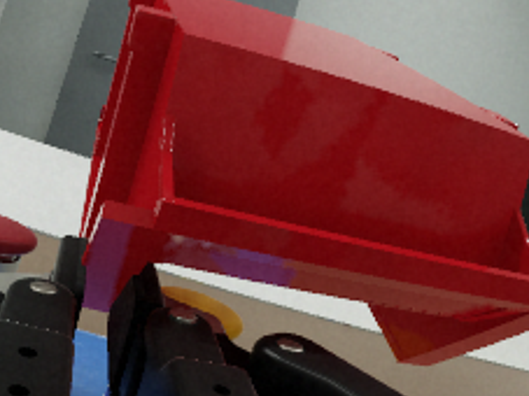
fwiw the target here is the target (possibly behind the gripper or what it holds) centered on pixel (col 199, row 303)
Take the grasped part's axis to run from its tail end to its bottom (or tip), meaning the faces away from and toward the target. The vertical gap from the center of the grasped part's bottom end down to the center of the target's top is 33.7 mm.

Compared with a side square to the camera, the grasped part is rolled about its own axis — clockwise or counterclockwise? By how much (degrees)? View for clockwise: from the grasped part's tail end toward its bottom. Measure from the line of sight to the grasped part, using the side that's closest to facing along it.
17° counterclockwise
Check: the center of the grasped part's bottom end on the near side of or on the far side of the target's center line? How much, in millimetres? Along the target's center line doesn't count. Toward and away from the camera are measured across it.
Can't tell exactly from this view: probably between 14.0 mm to the near side and 1.0 mm to the near side. A closer look or another angle would help.
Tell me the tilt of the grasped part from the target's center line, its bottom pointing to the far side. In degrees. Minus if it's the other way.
+14
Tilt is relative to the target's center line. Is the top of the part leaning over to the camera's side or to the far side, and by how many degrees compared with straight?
To the camera's side, 14 degrees.
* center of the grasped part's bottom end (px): [231, 226]
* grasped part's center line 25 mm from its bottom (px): [252, 165]
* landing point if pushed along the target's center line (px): [199, 306]
